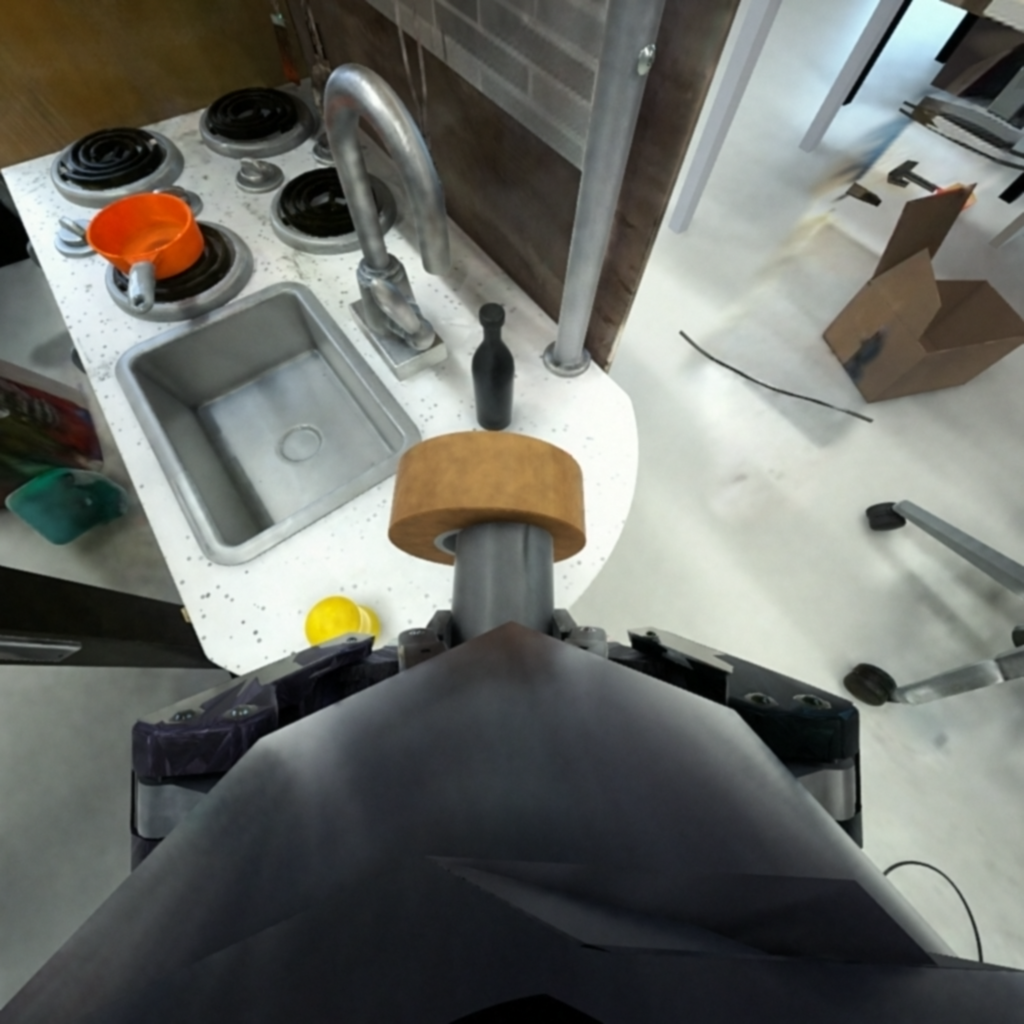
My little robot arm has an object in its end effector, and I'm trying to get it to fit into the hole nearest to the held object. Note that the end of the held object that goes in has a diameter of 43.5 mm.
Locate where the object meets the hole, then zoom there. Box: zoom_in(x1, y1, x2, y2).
zoom_in(380, 430, 640, 690)
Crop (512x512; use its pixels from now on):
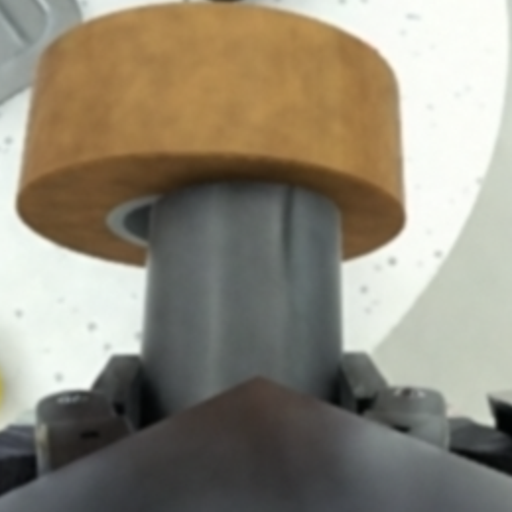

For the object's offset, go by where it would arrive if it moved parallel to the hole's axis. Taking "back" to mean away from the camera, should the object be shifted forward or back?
back

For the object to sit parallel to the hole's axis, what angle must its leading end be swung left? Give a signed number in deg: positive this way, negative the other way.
-0.2

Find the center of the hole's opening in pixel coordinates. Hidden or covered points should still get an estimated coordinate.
[212, 227]

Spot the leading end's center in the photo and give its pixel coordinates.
[245, 213]

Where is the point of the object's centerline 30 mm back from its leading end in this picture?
[242, 345]

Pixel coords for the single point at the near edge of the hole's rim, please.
[212, 198]

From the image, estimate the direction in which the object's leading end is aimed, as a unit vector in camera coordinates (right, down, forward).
[0.01, -0.92, 0.38]

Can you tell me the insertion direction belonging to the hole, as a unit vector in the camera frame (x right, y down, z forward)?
[0.02, -0.93, 0.38]

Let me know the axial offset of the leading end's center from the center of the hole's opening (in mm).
1 mm

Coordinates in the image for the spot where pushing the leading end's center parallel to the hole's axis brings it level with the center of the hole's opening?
[245, 207]
